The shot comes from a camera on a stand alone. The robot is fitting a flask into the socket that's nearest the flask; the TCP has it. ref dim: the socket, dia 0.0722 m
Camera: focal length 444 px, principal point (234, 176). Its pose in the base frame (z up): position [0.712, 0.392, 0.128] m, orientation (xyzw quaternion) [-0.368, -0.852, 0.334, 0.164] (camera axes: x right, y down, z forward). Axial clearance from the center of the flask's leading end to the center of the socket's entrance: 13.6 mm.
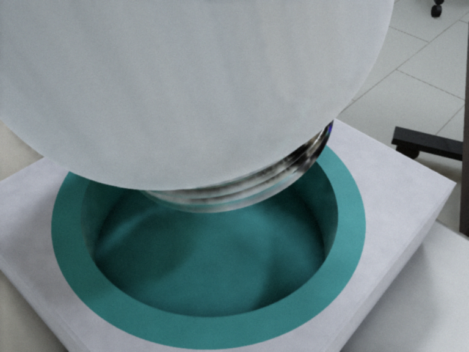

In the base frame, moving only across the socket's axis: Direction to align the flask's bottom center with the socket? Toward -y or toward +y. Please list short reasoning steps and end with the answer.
Move to the right ≈ -3.4 mm, along [-0.69, 0.72, 0.00]
Move away from the viewer ≈ -17.5 mm, along [-0.72, -0.69, 0.00]
y: -3.4 × 0.72 + -17.5 × -0.69 = 9.6 mm
So: +y
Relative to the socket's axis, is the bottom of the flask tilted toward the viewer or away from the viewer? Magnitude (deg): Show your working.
If it were straight, the flask would be seen about 51° from end-on
It's seen about 45° from end-on
Its tail end leans 51 - 45 = 6° toward the viewer, so its bottom points away from the viewer
So: 6° away
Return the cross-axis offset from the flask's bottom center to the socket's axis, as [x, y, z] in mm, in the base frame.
[15.1, 9.6, 0.0]
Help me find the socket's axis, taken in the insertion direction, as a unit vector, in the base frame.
[0.00, 0.00, -1.00]
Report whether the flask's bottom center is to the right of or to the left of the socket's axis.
Right
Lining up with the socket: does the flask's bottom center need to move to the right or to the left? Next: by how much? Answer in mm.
3.4 mm left
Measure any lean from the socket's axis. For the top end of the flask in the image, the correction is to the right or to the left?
right
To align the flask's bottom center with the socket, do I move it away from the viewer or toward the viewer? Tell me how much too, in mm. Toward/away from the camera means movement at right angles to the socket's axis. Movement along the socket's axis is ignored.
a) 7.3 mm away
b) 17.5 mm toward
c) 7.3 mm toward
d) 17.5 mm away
b
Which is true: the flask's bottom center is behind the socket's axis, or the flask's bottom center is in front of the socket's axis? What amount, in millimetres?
17.5 mm behind
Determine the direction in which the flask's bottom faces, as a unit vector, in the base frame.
[-0.26, 0.11, -0.96]
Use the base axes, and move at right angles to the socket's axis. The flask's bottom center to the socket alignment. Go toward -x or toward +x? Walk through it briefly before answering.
Move to the right ≈ -3.4 mm, along [-0.69, 0.72, 0.00]
Move away from the viewer ≈ -17.5 mm, along [-0.72, -0.69, 0.00]
x: -3.4 × -0.69 + -17.5 × -0.72 = 14.9 mm
So: +x
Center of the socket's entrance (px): (211, 198)
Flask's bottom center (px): (223, 122)
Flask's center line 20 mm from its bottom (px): (205, 69)
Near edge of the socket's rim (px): (208, 317)
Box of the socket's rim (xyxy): [81, 118, 337, 316]
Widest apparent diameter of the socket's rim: 257 px
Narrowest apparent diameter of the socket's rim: 198 px
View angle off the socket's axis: 41°
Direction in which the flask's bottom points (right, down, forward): [0.22, 0.58, 0.78]
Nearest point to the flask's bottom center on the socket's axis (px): (211, 164)
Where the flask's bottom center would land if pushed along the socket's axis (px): (223, 155)
